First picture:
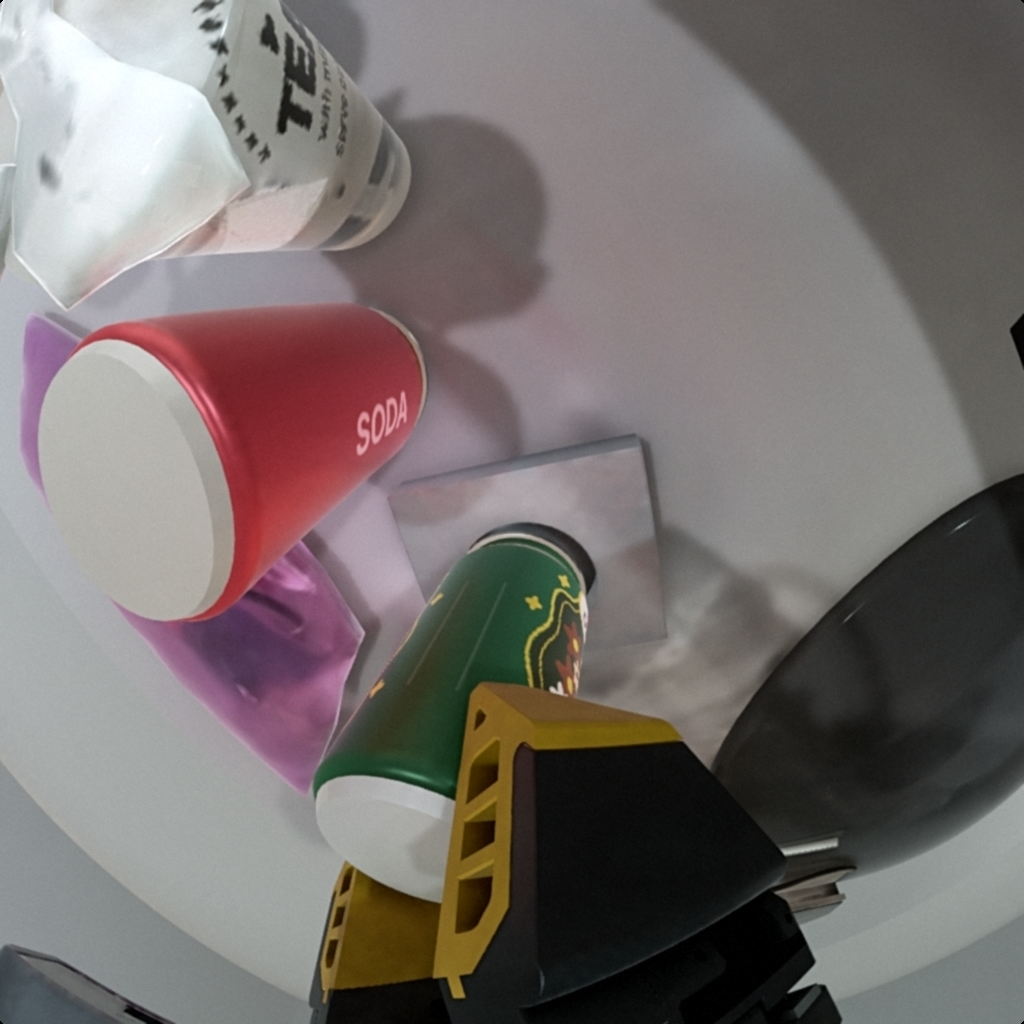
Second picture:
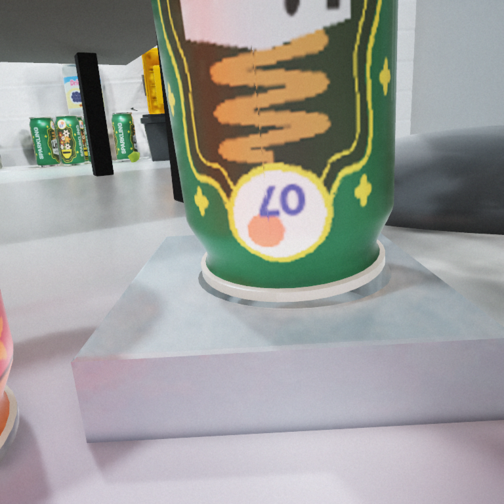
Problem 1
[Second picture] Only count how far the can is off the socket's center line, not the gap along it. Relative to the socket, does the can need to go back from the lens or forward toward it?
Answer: Back from the lens, 2.6 mm.
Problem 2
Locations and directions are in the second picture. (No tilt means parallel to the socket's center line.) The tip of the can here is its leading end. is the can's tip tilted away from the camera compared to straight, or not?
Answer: yes
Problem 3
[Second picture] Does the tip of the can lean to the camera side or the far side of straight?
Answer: It leans to the far side, by 5°.
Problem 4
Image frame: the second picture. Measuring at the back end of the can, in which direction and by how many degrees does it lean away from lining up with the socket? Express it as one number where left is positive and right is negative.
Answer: +2°
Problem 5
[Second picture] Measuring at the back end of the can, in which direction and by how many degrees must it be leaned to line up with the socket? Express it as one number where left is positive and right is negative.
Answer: -2°
